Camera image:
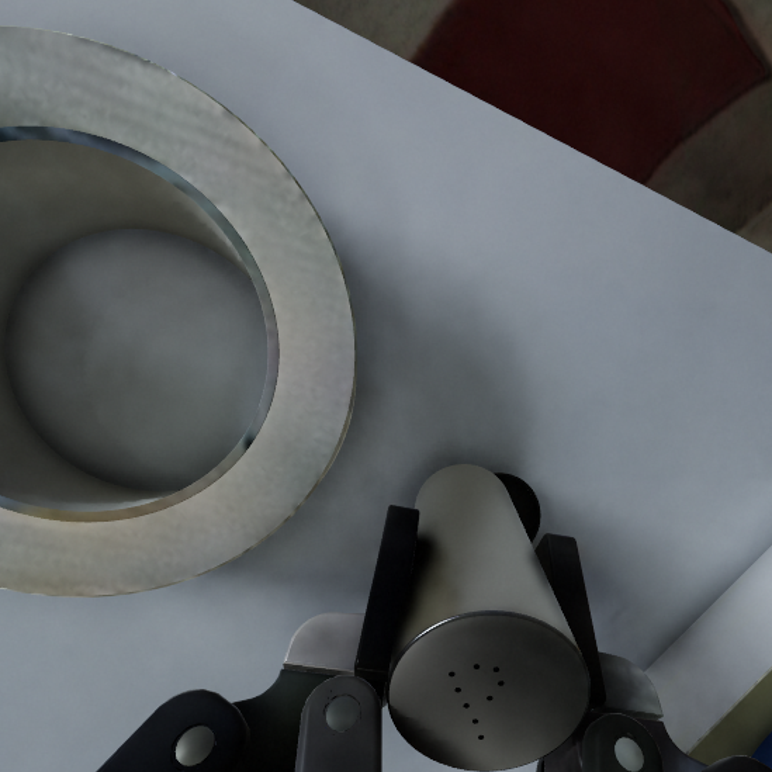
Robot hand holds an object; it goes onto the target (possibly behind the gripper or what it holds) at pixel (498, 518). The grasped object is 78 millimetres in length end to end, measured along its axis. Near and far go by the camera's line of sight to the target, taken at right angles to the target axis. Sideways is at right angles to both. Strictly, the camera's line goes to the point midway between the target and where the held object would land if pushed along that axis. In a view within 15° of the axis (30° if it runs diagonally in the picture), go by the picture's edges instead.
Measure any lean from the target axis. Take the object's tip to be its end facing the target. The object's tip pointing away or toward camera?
away
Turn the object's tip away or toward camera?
toward
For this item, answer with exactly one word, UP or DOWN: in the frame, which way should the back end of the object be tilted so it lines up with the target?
UP
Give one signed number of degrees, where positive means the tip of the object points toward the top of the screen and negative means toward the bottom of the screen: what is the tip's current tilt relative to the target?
16
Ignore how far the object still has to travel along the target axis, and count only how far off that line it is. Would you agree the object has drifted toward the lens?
Yes
